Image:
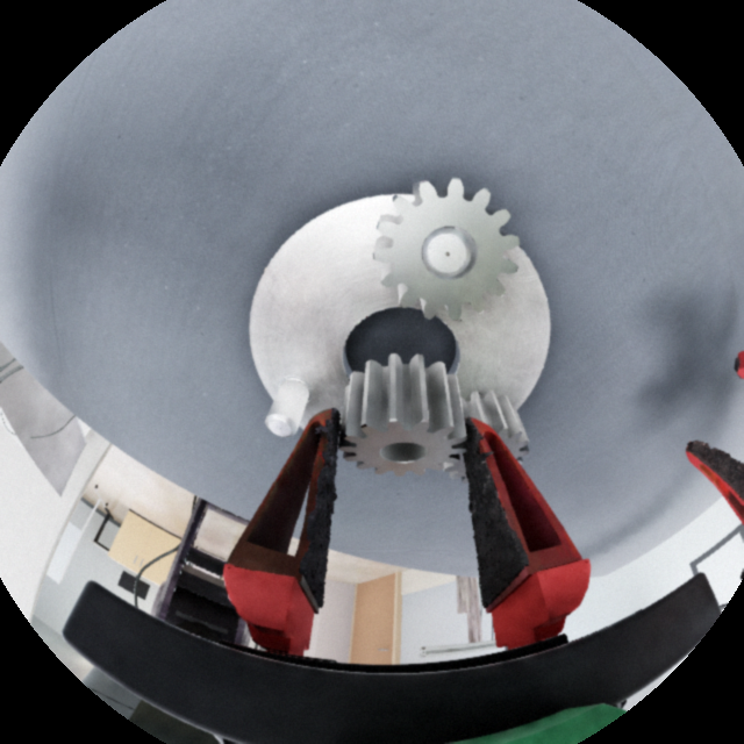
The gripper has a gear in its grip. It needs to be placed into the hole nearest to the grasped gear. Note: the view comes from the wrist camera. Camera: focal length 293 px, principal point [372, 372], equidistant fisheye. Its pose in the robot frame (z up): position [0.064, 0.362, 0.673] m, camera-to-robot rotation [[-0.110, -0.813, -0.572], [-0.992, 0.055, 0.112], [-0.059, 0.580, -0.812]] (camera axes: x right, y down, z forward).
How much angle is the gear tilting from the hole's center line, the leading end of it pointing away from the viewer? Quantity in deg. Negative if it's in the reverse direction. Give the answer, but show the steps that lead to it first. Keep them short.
Leading end at [402, 392]
20 mm back along its center line: [403, 439]
If it were straight, that would be at [403, 431]
The difference has a component of 9.3 px away from the viewer
At about 2.02 px/mm, that's 9.3 / 2.02 = 4.6 mm
Its tail end leans asin(4.6 / 20) = 13° that way, so its leading end points toward the viewer
Answer: -13

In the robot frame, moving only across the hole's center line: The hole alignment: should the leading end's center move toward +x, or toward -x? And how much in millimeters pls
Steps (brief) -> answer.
Move to the right ≈ 0.0 mm, along [-0.02, -1.00, 0.00]
Move away from the viewer ≈ 0.0 mm, along [-1.00, 0.02, 0.00]
x: 0.0 × -0.02 + 0.0 × -1.0 = 0.0 mm
Answer: 0.0 mm

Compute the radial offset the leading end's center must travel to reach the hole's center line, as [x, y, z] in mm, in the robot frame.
[0.0, 0.0, 0.0]

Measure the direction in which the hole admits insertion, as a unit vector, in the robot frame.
[0.00, 0.00, -1.00]
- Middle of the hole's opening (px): [401, 362]
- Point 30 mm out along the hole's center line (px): [403, 409]
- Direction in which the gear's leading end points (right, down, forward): [0.05, -0.75, 0.66]

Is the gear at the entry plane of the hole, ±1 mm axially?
No
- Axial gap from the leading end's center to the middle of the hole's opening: 20.6 mm
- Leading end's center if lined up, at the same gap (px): [402, 392]
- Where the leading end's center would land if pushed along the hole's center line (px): [401, 362]
